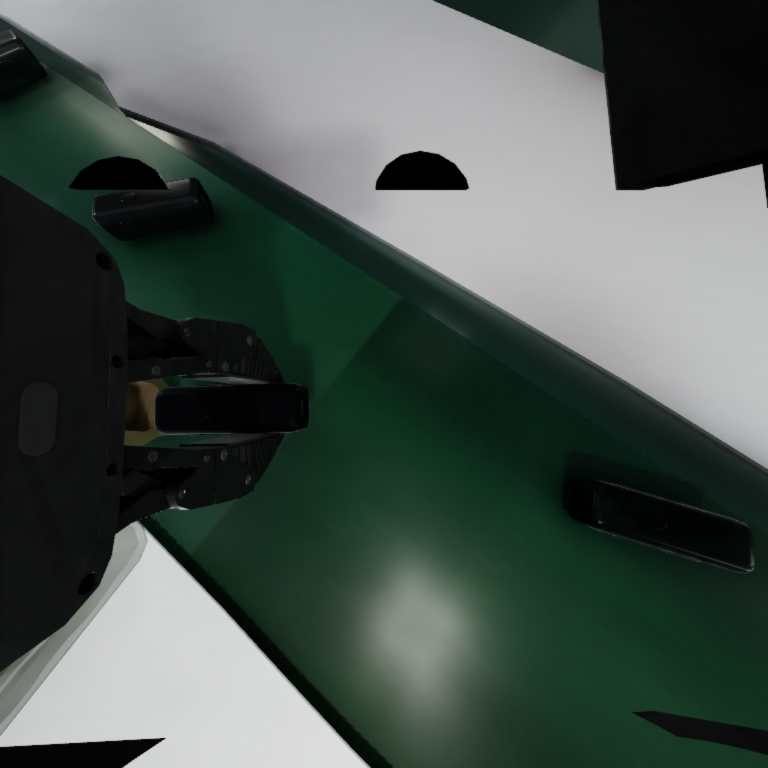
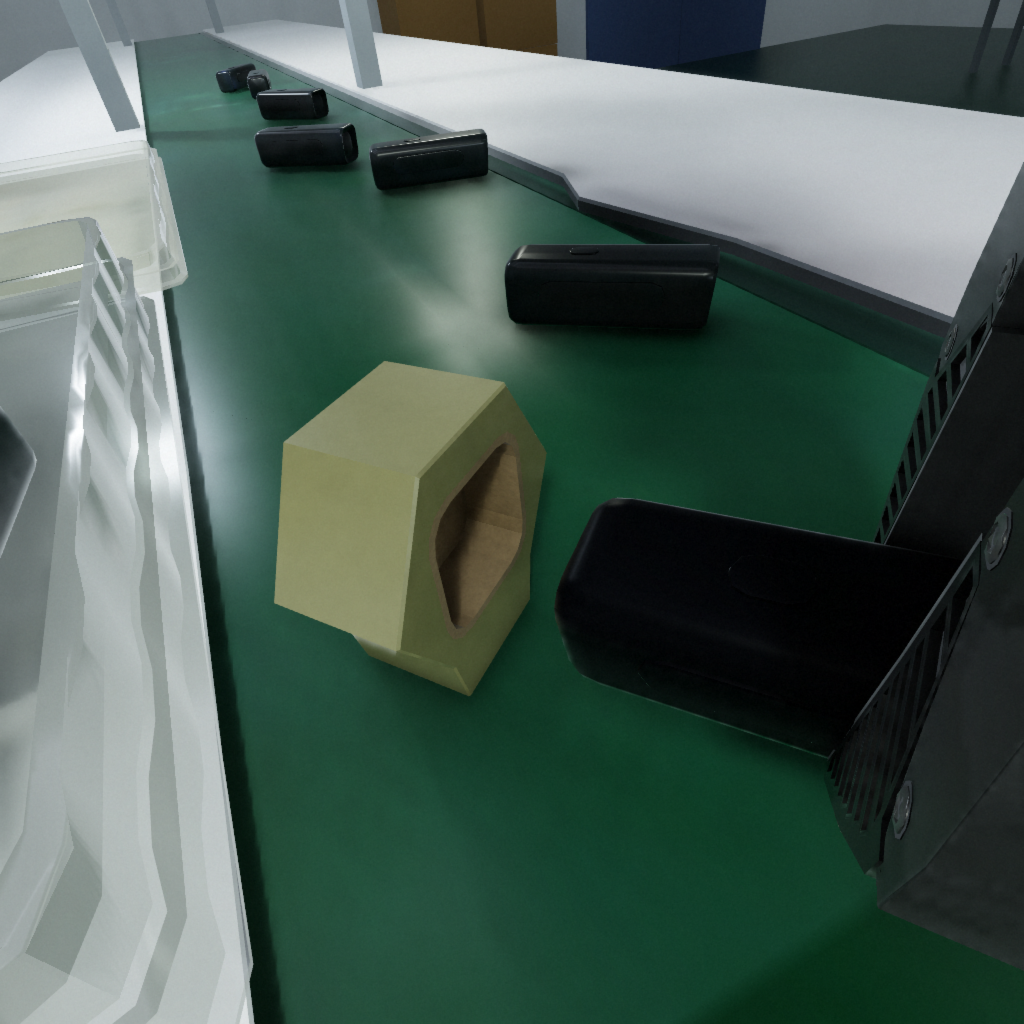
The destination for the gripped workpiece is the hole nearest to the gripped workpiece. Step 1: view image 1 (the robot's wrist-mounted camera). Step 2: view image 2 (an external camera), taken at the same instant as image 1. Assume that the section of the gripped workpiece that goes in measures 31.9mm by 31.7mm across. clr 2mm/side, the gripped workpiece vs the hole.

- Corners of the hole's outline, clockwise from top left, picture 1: (116, 373), (161, 386), (152, 432), (103, 428)
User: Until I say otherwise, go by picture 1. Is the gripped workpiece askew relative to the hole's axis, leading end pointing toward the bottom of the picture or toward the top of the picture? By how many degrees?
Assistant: 0°
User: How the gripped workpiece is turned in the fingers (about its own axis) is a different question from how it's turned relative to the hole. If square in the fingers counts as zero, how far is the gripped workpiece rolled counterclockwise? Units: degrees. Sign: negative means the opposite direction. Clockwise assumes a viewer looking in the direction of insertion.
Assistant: 0
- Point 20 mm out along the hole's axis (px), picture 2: (565, 559)
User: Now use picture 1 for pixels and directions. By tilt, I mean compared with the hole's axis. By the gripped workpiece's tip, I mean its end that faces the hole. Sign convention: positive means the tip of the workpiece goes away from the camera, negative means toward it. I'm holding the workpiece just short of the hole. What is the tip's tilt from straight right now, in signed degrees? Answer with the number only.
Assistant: 4
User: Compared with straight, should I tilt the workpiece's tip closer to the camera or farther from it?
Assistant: Closer to the camera.
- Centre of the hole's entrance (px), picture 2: (484, 536)
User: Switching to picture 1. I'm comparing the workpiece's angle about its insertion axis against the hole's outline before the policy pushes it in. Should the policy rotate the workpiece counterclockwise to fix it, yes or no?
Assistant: No.
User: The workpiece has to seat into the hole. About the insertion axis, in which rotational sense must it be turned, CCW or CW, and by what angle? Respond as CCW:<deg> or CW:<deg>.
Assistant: CW:10
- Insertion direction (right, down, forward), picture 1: [-1.00, 0.02, 0.02]
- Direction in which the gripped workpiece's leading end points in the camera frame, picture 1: [-1.00, 0.03, 0.09]
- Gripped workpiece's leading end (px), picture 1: (171, 410)
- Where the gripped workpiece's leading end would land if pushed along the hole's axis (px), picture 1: (135, 411)
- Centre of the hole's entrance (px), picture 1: (135, 405)
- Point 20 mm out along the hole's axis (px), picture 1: (163, 404)
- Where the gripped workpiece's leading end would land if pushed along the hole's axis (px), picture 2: (476, 551)
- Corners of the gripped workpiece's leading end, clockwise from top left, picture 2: (597, 489), (612, 570), (568, 673), (542, 600)
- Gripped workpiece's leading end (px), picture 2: (582, 583)
